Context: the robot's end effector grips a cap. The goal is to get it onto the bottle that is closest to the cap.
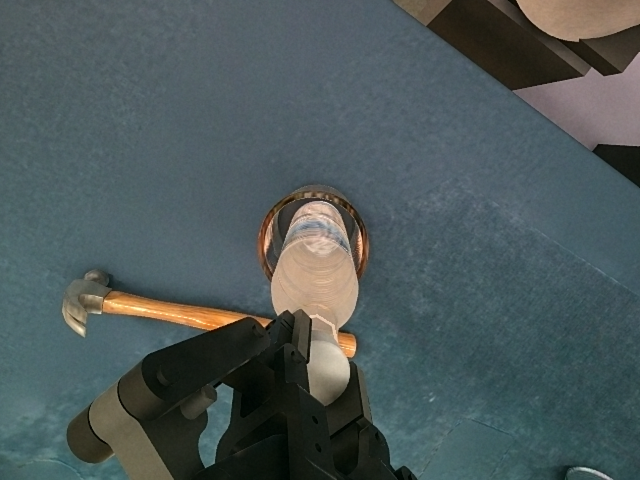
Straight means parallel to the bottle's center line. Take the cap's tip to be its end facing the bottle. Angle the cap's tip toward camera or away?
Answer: toward
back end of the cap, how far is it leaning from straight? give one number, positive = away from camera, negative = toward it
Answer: -8°
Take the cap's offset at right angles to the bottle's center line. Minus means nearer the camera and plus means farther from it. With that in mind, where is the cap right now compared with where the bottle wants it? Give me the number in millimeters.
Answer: +6.6 mm
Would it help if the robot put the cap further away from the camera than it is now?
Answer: No
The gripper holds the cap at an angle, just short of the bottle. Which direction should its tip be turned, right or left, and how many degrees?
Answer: Right, 11 degrees
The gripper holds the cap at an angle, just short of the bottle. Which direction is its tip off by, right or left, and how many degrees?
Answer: Left, 11 degrees
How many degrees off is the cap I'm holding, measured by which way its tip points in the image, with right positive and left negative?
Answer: -11°
